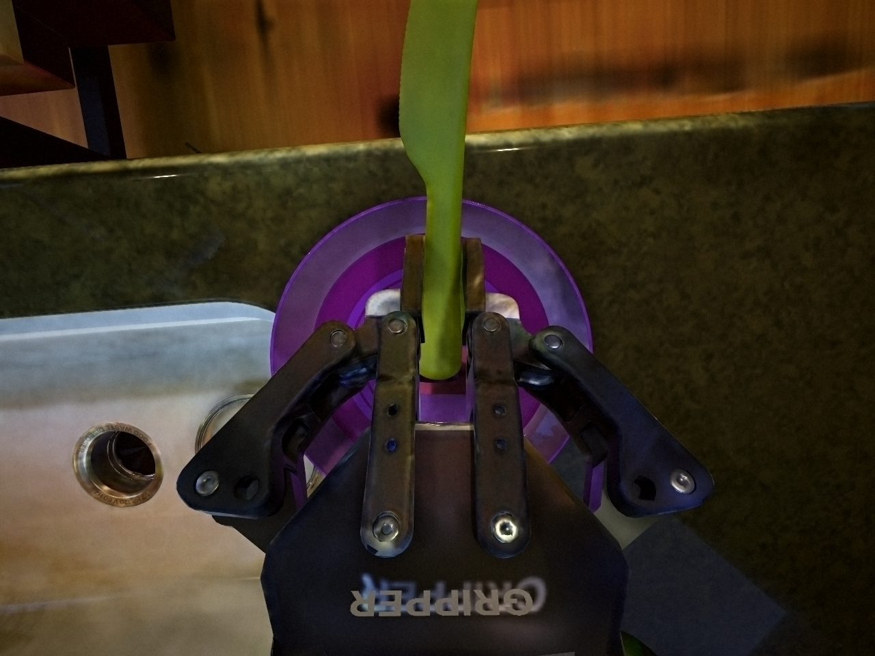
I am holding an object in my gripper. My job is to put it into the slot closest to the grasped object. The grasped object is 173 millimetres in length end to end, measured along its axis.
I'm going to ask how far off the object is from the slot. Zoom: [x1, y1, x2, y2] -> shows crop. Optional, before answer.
[340, 240, 550, 450]
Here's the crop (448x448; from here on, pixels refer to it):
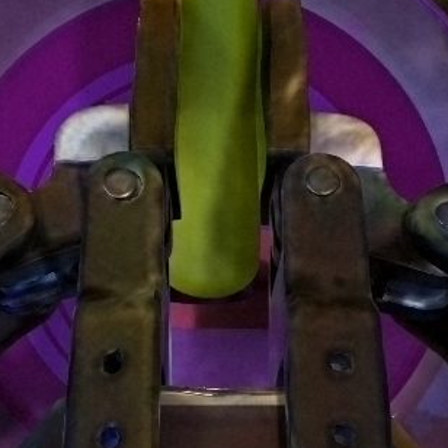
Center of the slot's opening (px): (199, 286)
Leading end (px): (207, 294)
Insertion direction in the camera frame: [-0.02, 0.76, 0.65]
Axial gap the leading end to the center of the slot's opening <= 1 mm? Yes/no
Yes
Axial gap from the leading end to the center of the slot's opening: 0.2 mm
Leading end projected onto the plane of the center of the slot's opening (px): (207, 295)
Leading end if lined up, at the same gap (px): (199, 285)
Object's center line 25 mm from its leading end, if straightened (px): (209, 215)
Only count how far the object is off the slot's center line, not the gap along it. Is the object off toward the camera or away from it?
toward
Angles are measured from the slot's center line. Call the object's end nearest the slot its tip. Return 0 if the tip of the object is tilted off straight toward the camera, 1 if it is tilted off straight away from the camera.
0
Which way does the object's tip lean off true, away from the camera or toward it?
Toward
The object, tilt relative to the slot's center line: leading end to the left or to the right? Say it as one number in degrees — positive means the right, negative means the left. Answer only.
-1
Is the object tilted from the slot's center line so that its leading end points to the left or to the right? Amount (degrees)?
1° left
